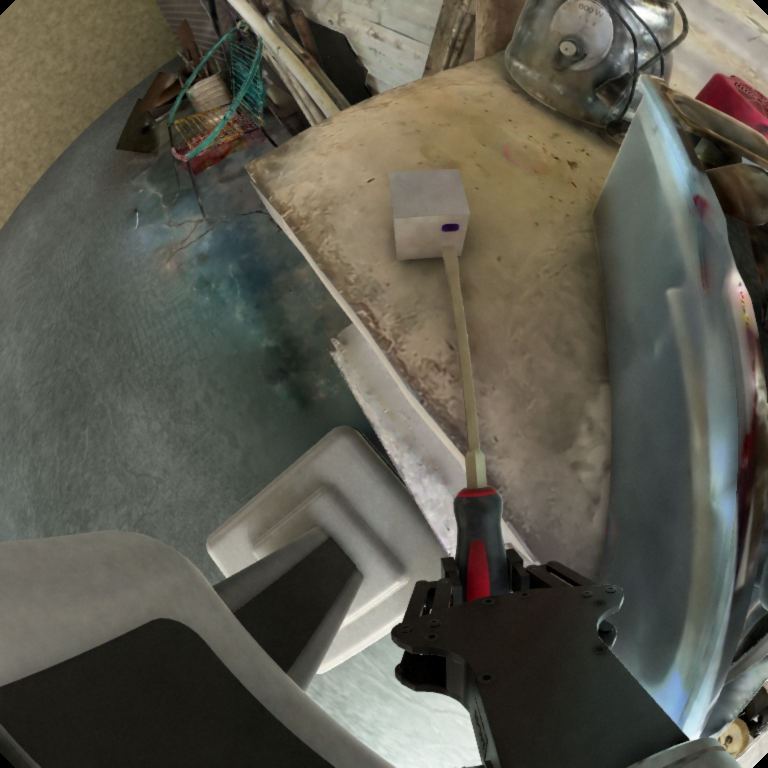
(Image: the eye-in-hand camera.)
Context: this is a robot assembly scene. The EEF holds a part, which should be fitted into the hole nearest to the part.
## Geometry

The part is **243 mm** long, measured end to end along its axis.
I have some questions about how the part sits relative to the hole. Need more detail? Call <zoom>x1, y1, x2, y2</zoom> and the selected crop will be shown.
<zoom>390, 220, 490, 320</zoom>
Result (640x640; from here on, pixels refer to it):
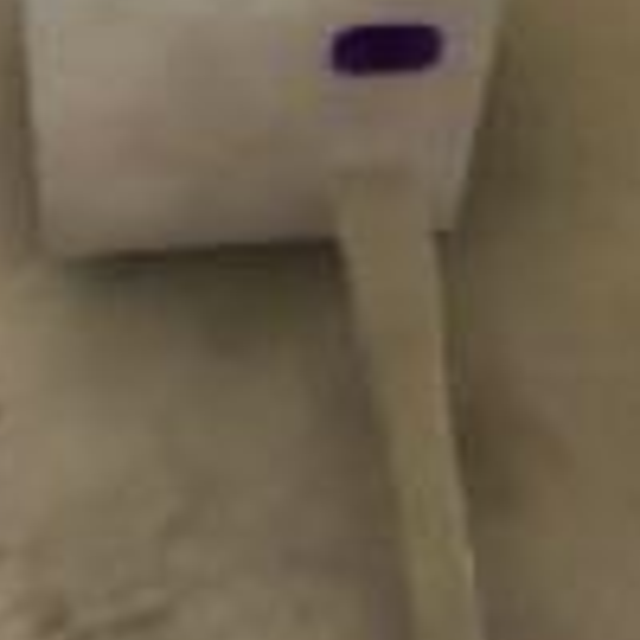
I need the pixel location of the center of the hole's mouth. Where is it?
(387, 49)
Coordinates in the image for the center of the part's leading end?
(373, 167)
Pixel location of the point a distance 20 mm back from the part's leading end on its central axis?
(404, 351)
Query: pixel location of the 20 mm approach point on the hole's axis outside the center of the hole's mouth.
(418, 220)
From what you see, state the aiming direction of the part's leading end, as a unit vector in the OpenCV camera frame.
[-0.07, -0.98, 0.20]
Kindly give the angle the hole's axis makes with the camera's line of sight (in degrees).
54.7
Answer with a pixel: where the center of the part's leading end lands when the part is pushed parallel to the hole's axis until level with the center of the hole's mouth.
(353, 55)
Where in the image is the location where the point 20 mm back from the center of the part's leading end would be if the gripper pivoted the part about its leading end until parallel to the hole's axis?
(404, 350)
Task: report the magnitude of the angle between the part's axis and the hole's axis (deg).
0.5
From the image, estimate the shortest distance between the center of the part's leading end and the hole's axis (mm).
3.3
